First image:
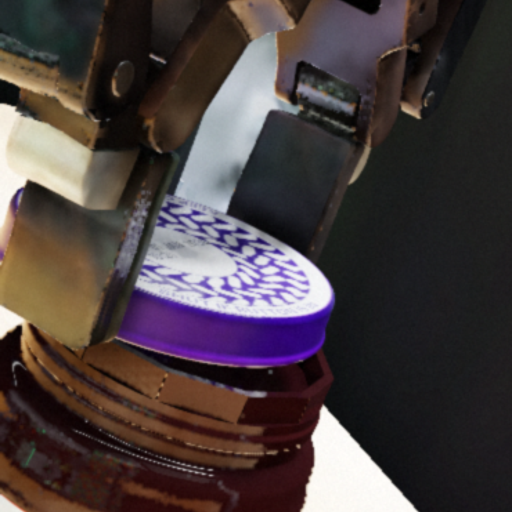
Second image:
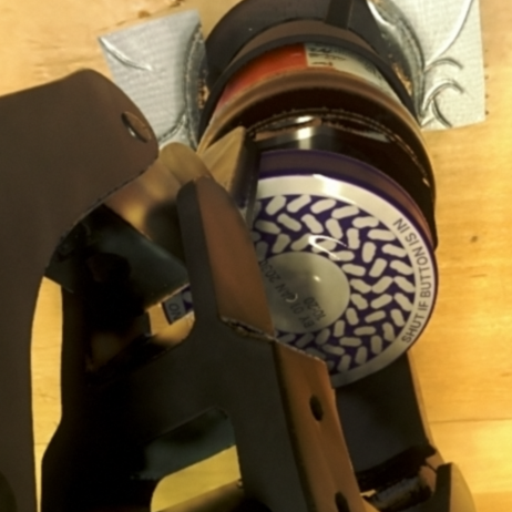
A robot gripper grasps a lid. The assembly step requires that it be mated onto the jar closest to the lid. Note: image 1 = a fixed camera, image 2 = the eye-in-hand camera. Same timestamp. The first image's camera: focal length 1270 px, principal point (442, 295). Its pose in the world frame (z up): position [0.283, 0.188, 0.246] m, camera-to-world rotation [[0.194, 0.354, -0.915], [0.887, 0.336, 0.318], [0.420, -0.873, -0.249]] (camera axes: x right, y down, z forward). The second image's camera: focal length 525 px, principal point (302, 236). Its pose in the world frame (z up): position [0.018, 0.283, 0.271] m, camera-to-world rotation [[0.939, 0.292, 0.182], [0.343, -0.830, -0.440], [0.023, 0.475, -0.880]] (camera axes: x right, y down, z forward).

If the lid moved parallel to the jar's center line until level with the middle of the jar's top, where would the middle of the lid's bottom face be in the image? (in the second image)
(298, 265)
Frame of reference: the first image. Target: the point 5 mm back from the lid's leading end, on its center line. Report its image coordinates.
(172, 264)
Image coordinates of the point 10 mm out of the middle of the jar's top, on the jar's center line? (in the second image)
(320, 264)
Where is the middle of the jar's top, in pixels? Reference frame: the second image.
(318, 243)
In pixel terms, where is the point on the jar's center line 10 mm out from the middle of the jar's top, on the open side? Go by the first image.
(214, 276)
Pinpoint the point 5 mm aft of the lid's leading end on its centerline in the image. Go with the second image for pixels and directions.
(298, 285)
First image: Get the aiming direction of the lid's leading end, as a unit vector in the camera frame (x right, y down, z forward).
[-0.36, 0.89, 0.27]
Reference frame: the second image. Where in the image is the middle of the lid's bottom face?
(298, 273)
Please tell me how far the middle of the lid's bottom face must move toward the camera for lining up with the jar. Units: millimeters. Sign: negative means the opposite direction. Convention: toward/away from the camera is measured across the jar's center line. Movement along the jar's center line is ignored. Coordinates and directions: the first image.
1.3
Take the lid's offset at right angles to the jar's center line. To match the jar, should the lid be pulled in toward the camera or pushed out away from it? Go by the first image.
Pulled in
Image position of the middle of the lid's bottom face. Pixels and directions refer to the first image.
(165, 287)
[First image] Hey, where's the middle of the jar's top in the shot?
(195, 320)
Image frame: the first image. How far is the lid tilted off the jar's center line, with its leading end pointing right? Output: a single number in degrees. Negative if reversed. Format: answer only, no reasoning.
4
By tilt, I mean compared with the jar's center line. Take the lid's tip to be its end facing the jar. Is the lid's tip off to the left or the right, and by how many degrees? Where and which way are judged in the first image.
The right, 4°
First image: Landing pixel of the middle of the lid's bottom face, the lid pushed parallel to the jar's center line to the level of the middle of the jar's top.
(158, 302)
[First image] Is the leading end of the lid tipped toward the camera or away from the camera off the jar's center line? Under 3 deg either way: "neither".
neither
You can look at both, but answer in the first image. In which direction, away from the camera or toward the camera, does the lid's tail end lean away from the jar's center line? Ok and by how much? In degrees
toward, 1 deg
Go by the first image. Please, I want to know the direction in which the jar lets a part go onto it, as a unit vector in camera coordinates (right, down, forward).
[-0.42, 0.87, 0.25]
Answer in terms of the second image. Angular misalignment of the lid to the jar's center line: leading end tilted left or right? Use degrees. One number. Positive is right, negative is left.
1
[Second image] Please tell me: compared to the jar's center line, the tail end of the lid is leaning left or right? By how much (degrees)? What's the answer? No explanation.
left, 1 deg
